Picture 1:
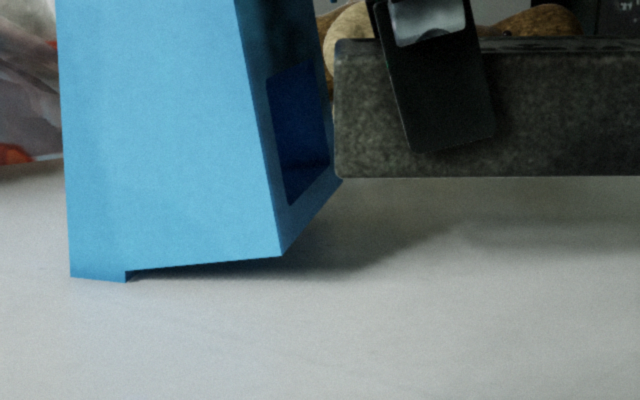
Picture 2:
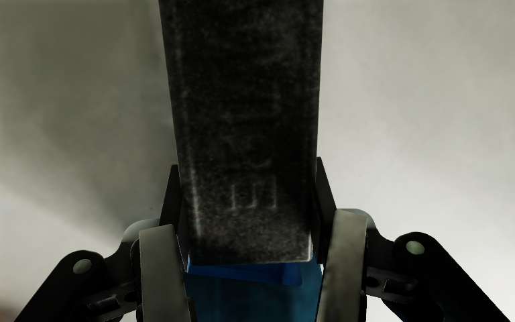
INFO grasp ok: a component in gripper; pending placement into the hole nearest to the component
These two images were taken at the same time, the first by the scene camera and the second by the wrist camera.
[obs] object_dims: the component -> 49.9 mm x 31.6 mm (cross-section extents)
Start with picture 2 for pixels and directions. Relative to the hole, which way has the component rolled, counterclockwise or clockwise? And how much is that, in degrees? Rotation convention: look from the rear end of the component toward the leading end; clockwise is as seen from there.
counterclockwise, 1.1°
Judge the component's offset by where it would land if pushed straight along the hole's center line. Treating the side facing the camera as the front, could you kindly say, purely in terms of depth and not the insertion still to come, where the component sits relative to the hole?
In front of it
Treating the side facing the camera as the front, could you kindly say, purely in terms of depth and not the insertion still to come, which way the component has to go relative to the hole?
Toward the back
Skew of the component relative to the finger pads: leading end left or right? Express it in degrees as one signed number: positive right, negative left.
-1.1
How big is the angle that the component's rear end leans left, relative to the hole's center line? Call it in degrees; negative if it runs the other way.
+13.0
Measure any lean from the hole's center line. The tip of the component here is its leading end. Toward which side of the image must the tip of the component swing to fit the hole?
Left
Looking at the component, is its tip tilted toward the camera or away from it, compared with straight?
toward
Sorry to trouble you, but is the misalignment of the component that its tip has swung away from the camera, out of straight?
No
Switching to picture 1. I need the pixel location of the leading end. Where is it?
[334, 103]
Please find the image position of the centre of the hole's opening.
[301, 126]
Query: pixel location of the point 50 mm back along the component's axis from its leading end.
[516, 101]
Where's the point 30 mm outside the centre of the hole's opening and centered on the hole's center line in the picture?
[406, 112]
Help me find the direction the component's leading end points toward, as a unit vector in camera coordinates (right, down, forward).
[-1.00, 0.01, 0.03]
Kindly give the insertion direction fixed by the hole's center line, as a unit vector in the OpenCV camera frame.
[-0.96, 0.11, 0.26]
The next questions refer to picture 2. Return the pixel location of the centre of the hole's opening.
[245, 251]
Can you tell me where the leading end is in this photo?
[250, 243]
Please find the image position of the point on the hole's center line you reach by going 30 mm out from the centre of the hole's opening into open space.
[257, 202]
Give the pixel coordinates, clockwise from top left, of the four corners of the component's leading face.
[198, 225], [300, 221], [312, 263], [190, 269]
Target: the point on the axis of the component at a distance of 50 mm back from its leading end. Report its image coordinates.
[246, 136]
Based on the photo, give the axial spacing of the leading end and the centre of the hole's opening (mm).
10.7 mm
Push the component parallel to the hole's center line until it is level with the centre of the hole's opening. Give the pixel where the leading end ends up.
[246, 259]
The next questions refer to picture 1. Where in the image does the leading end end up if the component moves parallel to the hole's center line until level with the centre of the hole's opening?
[297, 108]
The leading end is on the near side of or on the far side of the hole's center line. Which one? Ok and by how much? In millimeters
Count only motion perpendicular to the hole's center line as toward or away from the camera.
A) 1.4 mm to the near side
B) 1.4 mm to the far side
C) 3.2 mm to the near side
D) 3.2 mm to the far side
A
